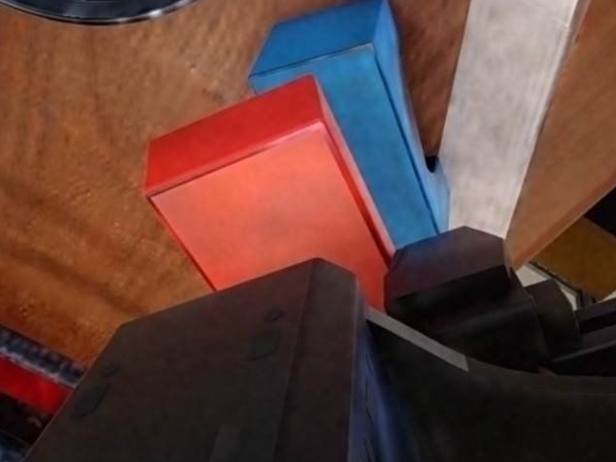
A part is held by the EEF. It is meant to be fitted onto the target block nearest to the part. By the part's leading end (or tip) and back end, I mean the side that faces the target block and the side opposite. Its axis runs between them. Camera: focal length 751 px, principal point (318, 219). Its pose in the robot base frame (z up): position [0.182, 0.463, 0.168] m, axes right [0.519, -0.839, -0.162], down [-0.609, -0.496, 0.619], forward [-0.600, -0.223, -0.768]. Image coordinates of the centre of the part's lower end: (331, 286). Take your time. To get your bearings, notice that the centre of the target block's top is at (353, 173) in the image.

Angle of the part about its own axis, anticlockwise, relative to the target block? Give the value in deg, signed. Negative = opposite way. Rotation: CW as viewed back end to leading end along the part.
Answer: 1
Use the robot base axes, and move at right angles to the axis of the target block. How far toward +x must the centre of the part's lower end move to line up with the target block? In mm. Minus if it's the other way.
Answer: -0.8
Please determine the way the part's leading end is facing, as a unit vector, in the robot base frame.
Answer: [-0.14, 0.24, -0.96]
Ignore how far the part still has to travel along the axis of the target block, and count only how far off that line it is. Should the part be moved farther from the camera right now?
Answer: Yes
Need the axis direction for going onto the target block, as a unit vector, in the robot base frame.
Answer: [0.00, 0.00, -1.00]
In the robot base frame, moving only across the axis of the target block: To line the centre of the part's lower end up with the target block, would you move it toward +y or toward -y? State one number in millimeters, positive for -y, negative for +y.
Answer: -0.2
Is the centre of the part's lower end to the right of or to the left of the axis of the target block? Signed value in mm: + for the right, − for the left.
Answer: 0.5
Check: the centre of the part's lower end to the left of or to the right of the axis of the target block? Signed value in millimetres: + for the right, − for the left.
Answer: 0.5
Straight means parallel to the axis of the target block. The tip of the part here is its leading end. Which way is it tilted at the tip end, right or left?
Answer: left
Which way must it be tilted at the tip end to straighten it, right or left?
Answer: right
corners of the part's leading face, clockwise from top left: (145, 139), (312, 68), (460, 389), (343, 429)
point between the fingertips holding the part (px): (342, 311)
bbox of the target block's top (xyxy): [243, 40, 449, 277]
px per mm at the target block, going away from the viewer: 3.5
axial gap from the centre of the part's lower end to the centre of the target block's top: 38.3 mm
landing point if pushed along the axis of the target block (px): (356, 171)
